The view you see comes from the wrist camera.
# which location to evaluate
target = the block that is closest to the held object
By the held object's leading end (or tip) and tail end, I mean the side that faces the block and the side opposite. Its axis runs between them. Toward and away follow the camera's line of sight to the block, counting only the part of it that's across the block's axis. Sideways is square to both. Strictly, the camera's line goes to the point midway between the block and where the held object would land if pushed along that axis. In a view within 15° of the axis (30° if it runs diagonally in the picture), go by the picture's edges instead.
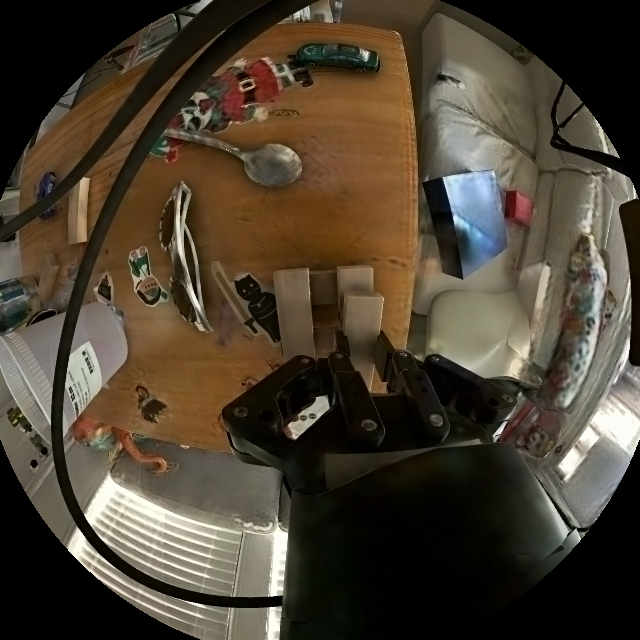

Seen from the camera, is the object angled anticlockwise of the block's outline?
No
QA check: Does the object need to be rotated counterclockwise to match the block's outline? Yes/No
Yes
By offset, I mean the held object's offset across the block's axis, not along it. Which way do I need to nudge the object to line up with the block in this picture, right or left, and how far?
Right, 6.0 mm
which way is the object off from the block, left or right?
left
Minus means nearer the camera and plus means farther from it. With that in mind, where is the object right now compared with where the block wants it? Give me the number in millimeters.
+14.6 mm
